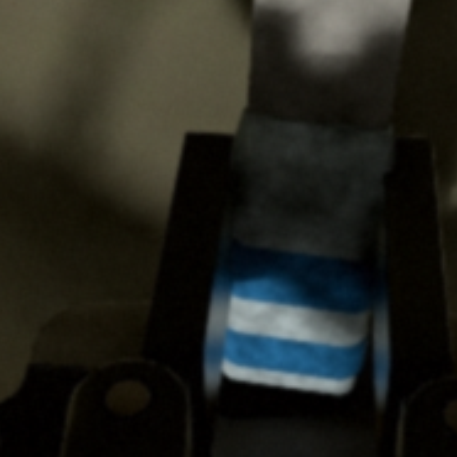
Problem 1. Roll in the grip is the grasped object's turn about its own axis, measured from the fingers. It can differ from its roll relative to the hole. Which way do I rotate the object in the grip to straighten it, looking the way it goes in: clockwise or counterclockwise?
counterclockwise
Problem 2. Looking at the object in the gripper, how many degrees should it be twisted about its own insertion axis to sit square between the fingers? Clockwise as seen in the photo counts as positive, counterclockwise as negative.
-4°
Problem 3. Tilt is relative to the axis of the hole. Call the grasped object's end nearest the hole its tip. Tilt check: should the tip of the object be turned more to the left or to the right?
right
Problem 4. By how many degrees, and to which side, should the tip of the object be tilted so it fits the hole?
10° to the right
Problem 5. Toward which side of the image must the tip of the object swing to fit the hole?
Right
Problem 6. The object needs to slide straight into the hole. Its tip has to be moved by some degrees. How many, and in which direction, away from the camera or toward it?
3 degrees, toward the camera.
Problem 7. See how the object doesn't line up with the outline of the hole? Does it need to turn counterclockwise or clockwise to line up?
counterclockwise
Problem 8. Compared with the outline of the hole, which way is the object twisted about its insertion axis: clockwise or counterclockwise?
It's twisted clockwise.
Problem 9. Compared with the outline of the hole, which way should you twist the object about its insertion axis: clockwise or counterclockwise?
Twist it counterclockwise.
